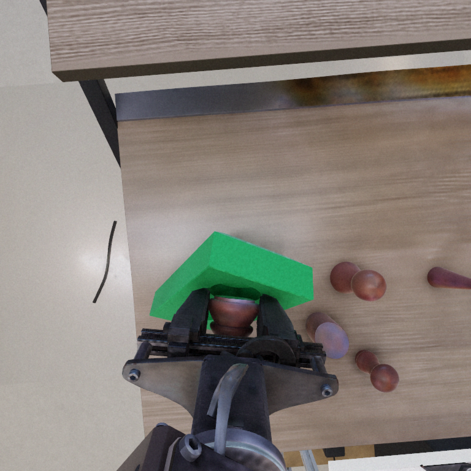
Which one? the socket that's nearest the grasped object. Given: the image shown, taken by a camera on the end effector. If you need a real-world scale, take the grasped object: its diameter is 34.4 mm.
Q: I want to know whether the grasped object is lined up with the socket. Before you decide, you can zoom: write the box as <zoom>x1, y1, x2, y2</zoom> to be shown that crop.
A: <zoom>180, 250, 280, 350</zoom>
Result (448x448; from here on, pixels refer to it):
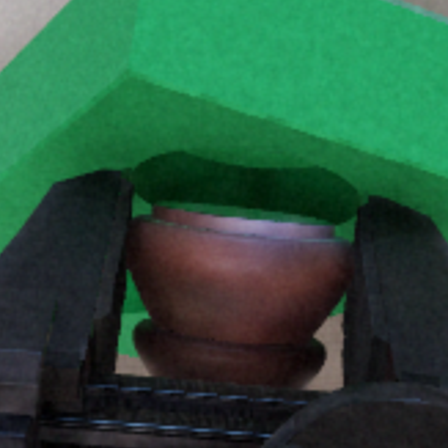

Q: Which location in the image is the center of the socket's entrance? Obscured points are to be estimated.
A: (245, 194)

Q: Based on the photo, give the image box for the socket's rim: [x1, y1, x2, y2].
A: [130, 147, 361, 233]

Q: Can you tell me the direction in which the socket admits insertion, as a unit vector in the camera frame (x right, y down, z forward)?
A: [0.10, -0.85, 0.52]

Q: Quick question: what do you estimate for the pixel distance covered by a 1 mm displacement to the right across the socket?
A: 6.4

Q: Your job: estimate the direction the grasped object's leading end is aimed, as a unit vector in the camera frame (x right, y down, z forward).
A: [0.11, -0.98, 0.16]

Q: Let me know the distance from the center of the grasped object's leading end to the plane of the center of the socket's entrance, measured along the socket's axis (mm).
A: 5.9

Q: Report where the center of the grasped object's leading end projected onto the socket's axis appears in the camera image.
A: (241, 230)

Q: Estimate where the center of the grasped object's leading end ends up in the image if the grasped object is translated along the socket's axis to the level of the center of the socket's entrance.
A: (248, 175)

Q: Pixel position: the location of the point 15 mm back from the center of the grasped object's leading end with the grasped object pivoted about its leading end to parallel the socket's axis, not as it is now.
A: (232, 313)

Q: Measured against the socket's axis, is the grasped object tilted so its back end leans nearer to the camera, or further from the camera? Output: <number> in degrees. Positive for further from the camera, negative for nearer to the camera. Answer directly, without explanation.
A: 23

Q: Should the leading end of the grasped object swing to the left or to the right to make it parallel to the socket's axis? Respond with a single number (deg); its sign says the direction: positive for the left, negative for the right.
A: 0

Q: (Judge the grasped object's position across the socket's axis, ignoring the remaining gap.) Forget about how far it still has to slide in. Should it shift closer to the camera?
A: No

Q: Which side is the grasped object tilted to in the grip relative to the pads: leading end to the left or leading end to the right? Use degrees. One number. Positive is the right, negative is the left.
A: 1
